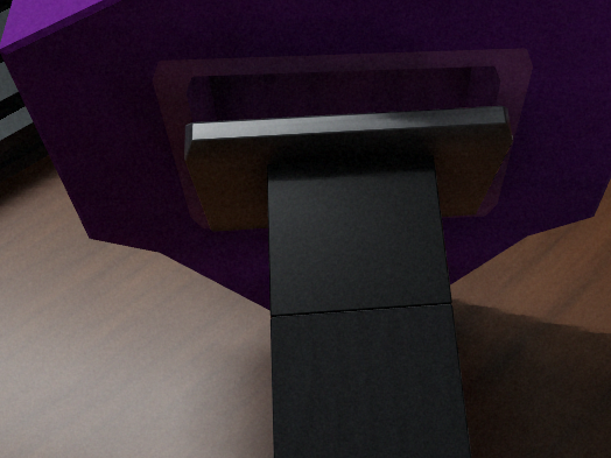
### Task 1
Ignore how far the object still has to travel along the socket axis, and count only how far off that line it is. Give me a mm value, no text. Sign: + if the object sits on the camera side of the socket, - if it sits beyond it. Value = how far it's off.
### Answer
4.0

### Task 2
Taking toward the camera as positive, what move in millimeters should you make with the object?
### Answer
-4.0 mm

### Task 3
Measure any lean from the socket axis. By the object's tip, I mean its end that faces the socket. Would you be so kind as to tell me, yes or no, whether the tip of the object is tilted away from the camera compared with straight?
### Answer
No
